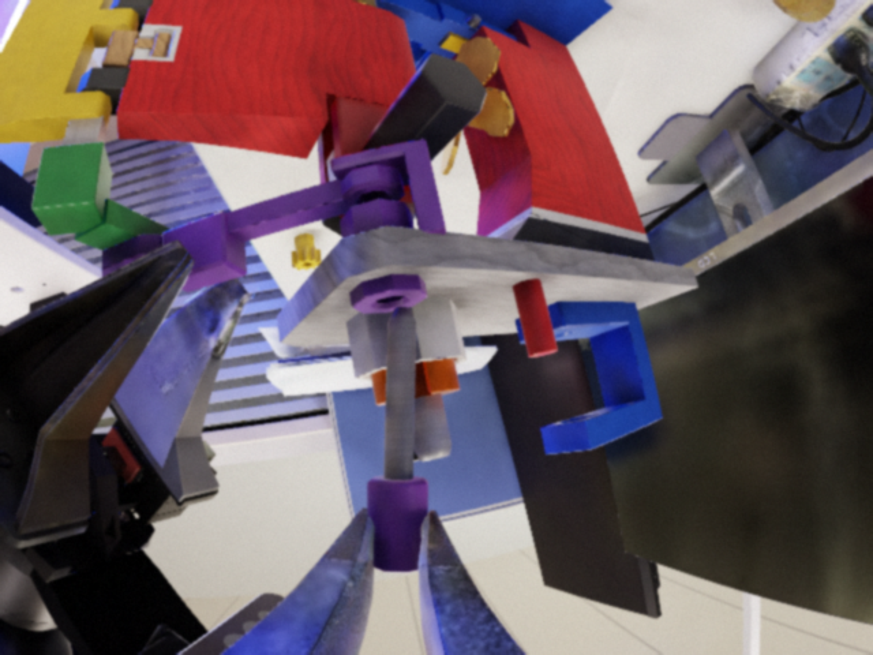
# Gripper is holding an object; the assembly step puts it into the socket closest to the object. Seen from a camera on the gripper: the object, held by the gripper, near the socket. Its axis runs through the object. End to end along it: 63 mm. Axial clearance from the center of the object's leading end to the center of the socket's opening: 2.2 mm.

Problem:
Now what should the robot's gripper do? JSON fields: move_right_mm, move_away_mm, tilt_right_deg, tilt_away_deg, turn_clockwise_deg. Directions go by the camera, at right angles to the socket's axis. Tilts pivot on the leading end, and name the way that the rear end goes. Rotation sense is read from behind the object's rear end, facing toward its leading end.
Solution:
{"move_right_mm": -2.8, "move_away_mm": 0.6, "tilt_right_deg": 12, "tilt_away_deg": 0, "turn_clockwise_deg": 0}
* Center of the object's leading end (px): (402, 308)
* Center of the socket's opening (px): (390, 302)
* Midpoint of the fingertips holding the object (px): (399, 524)
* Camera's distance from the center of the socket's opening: 11.2 cm
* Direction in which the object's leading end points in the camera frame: [0.01, -0.98, 0.21]
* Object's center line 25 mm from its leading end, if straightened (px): (421, 408)
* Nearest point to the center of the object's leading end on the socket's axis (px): (391, 310)
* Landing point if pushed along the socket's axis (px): (401, 299)
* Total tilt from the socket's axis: 12 deg
